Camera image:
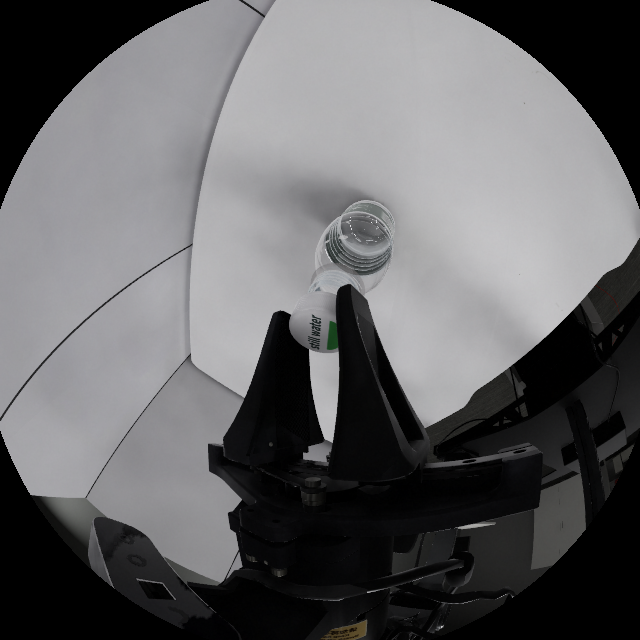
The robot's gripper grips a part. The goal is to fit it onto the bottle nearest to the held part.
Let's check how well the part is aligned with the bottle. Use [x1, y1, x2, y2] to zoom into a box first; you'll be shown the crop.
[280, 250, 400, 370]
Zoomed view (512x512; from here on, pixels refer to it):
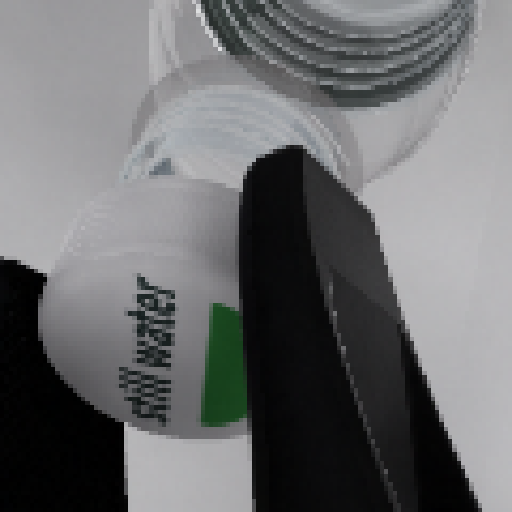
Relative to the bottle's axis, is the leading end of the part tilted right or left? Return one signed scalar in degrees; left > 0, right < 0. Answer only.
6
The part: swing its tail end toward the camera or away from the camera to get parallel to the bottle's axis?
Toward
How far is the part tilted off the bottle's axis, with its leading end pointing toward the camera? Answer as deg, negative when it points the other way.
5
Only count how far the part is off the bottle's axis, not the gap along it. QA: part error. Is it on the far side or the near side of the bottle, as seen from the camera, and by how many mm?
Far side, 2 mm
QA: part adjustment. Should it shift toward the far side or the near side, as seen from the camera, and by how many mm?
Near side, 2 mm
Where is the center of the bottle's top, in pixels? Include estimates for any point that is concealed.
(209, 236)
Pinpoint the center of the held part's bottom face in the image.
(192, 282)
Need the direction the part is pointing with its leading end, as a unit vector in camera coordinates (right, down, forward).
[0.23, -0.69, 0.69]
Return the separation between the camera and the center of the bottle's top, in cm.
12.0 cm
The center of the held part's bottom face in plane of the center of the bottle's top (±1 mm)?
No
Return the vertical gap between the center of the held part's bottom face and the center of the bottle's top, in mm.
6 mm
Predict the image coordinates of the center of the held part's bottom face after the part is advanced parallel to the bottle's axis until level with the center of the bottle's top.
(206, 252)
